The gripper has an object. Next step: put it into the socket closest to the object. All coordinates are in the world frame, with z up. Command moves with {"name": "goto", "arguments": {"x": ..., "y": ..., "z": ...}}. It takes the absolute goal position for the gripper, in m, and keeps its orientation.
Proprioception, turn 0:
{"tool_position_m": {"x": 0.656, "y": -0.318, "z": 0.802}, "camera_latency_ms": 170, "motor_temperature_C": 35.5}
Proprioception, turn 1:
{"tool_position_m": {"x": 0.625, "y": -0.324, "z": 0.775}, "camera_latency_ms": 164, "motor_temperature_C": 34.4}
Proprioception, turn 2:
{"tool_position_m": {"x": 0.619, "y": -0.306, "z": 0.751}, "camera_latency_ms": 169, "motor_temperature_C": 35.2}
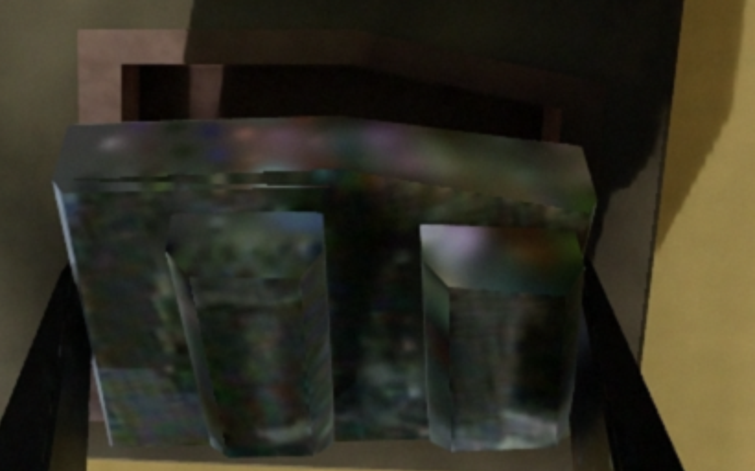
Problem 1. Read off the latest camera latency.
169 ms
